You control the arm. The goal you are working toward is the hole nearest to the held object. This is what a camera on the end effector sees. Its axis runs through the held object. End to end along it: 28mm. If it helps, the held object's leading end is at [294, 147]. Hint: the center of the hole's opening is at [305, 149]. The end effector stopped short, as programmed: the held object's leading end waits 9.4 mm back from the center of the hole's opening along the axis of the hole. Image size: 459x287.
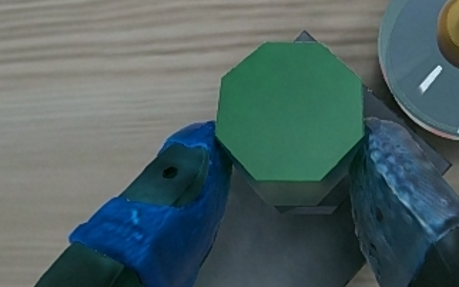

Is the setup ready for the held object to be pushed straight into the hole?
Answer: Not yet. Tilt the held object's rear end 14 deg to the left and 13 deg toward the bottom of the picture, pivoting on its leading end. Then slide it straight in.
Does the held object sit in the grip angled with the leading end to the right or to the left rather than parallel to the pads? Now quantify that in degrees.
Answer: 0 deg
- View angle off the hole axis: 15 deg
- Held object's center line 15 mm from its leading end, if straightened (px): [272, 147]
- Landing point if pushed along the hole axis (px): [304, 148]
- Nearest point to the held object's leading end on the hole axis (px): [294, 148]
